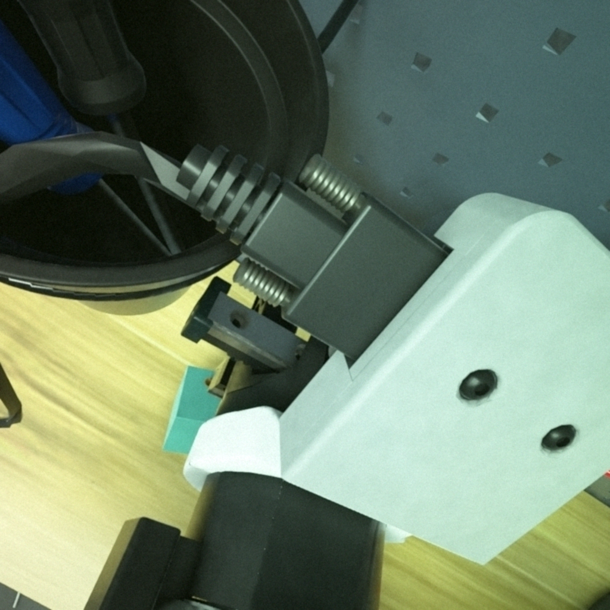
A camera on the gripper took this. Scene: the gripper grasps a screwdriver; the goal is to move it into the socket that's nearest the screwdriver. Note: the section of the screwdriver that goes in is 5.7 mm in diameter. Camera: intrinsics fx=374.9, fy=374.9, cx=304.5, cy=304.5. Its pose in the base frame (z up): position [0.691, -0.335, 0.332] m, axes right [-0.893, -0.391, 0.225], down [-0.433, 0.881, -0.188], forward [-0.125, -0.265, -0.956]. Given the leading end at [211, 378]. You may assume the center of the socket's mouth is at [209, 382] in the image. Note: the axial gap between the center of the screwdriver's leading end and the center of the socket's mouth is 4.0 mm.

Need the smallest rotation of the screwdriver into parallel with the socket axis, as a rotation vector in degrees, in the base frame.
[3, 10, 7]
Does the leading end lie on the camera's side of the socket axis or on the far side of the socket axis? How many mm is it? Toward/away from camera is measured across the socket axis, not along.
0.5 mm to the far side
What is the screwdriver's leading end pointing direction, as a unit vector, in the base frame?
[0.21, 0.51, -0.83]
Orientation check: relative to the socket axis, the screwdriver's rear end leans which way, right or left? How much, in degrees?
Hard to tell from this view: somewhere between 6° right and 56° right. A closer look or another angle would help.
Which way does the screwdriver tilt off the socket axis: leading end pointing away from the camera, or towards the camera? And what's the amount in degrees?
Can't tell exactly from this view: probably between 19° towards and 31° away. I'd look again from closer, or from another side.
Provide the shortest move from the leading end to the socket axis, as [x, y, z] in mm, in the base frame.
[-0.4, 0.4, 0.3]
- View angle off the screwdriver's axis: 33°
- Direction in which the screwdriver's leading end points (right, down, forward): [-0.58, 0.51, 0.64]
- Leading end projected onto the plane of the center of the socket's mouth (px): [209, 381]
